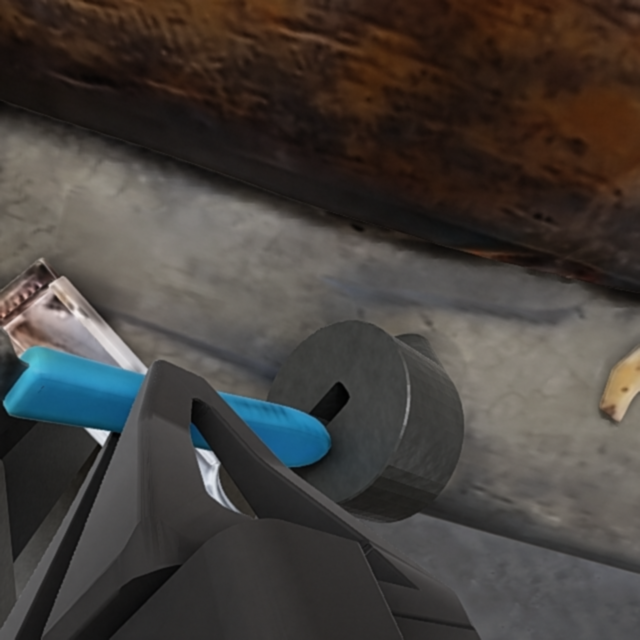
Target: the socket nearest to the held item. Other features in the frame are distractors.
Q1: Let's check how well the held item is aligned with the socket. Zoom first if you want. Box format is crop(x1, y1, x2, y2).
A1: crop(190, 360, 420, 590)
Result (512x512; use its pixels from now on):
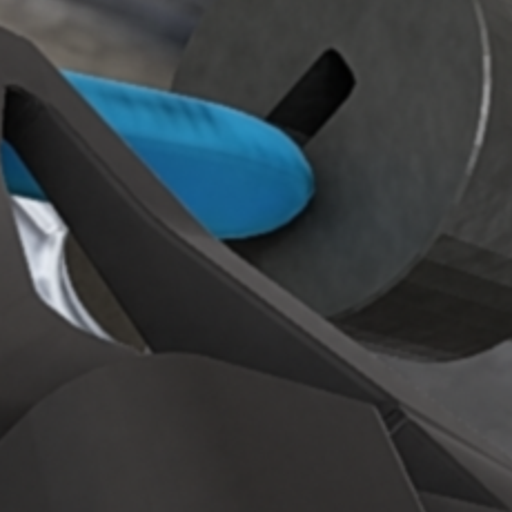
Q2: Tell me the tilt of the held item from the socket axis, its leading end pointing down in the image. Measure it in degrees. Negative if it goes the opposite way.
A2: -4.1
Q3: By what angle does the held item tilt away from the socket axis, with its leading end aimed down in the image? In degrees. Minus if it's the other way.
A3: -4.1
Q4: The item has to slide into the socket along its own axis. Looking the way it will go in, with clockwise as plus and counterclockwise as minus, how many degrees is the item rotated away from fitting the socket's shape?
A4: +3.8°
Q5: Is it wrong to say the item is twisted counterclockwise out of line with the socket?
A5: Yes
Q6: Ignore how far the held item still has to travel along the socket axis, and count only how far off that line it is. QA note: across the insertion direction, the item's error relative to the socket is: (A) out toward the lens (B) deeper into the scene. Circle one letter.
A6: A
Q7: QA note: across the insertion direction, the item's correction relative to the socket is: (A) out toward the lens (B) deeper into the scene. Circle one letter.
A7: B
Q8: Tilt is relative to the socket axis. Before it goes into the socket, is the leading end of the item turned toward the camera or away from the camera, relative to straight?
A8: away
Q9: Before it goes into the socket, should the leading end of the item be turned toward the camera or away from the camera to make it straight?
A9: toward
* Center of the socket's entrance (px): (306, 107)
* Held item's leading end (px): (290, 191)
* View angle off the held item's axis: 36.6 deg
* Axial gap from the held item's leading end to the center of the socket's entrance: 1.2 mm
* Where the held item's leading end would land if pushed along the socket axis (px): (296, 193)
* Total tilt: 8.2 deg
